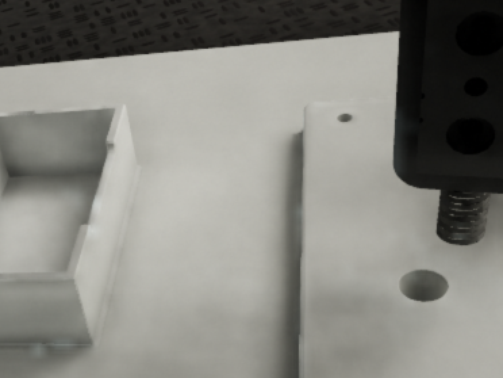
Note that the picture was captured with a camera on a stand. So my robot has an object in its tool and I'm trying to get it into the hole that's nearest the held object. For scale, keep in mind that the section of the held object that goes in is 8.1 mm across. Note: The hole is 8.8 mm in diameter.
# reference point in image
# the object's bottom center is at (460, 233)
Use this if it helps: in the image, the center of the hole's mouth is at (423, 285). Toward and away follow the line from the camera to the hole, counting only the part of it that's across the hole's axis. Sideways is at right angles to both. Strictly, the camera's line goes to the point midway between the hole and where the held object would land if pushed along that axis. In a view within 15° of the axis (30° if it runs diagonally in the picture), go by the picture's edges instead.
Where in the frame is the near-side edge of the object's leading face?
(459, 247)
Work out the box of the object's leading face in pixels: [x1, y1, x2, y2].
[436, 219, 484, 247]
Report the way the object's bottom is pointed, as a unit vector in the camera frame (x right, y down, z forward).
[0.18, 0.76, 0.63]
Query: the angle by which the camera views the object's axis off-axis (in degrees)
52 deg
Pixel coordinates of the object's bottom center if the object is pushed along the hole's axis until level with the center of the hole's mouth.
(454, 289)
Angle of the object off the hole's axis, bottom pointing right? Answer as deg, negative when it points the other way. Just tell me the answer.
-1
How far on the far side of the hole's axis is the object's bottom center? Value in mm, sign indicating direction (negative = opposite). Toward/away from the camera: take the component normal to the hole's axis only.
-0.6
